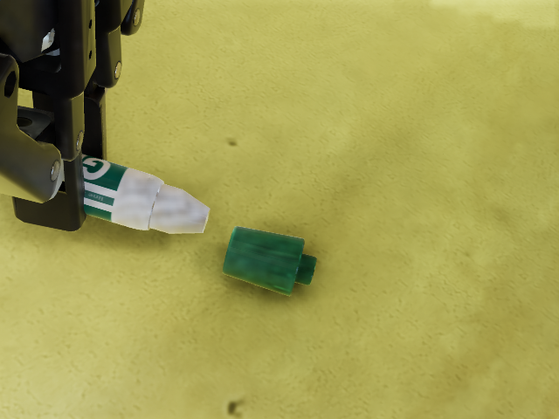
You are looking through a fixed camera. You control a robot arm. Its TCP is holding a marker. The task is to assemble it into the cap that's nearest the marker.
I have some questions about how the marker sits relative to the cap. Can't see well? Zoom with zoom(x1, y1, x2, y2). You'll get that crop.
zoom(60, 110, 270, 320)
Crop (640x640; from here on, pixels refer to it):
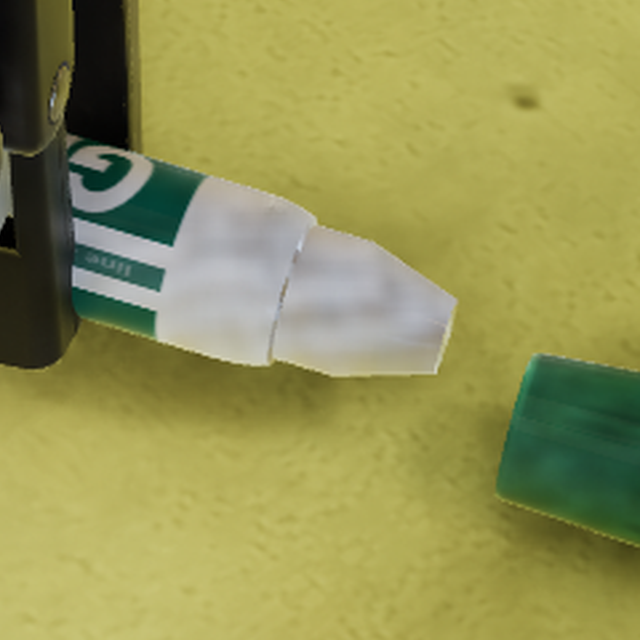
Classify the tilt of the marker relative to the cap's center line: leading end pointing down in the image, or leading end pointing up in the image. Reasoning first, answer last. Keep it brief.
Leading end at (446, 337)
30 mm back along its center line: (165, 252)
If it were straight, that would be at (164, 263)
The difference has a component of 11.0 px up in the image
At about 9.73 px/mm, that's 11.0 / 9.73 = 1.1 mm
Its rear end leans asin(1.1 / 30) = 2° that way, so its leading end points down in the image
=> down
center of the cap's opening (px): (515, 424)
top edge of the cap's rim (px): (532, 357)
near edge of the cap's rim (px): (509, 424)
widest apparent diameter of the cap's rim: 138 px
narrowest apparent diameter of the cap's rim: 10 px
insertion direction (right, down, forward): [0.97, 0.25, -0.03]
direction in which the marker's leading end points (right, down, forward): [0.96, 0.29, 0.01]
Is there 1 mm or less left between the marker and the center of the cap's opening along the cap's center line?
no
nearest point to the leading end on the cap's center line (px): (436, 404)
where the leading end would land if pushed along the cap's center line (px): (526, 357)
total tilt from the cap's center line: 3°
